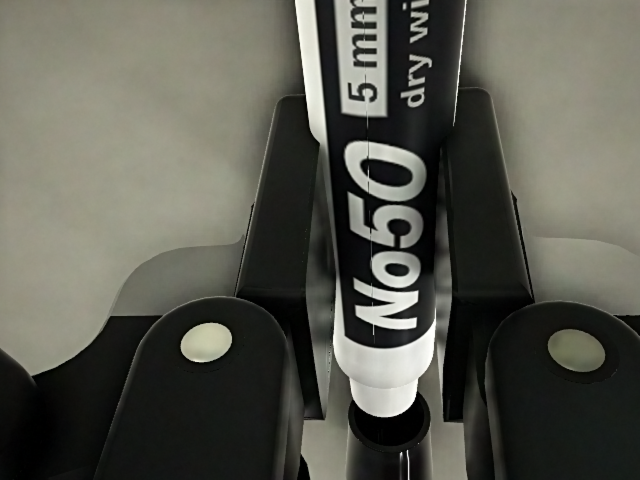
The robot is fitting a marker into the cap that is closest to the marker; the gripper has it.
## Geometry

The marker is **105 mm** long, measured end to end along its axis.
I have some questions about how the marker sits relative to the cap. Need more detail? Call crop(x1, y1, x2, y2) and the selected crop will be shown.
crop(250, 150, 580, 480)
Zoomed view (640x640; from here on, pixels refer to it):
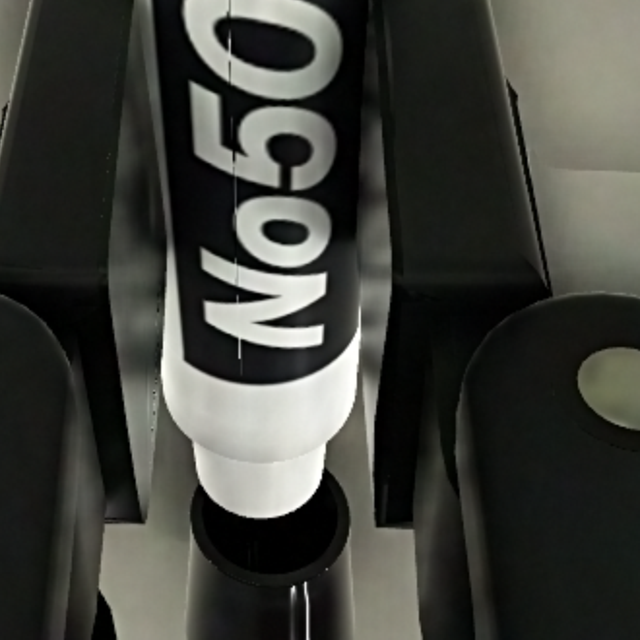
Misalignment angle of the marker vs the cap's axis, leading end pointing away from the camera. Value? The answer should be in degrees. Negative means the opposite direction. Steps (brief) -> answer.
If it were straight, the marker would be seen about 33° from end-on
It's seen about 34° from end-on
Its tail end leans 34 - 33 = 1° further from the camera, so its leading end points nearer to the camera
Answer: -1
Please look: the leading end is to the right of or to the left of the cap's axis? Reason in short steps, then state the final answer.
Leading end at [259, 462], cap at [269, 511]
Gap along the axis ≈ 6.3 mm
Pushed straight in, it lands at [259, 498]
Its miss has a component of 10.1 px to the left
Scale that way ≈ 10.22 px/mm
Offset = 10.1 / 10.22 = 1.0 mm
Answer: left
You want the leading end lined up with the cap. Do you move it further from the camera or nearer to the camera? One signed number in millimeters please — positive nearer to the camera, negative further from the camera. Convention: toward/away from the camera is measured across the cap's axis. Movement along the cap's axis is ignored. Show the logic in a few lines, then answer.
Leading end at [259, 462], cap at [269, 511]
Gap along the axis ≈ 6.3 mm
Pushed straight in, it lands at [259, 498]
Its miss has a component of 13.5 px further from the camera
Scale that way ≈ 8.98 px/mm
Offset = 13.5 / 8.98 = 1.5 mm
Answer: 1.5
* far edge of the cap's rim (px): [269, 453]
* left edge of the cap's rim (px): [201, 510]
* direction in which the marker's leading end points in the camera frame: [0.08, 0.73, 0.68]
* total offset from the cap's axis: 1.8 mm
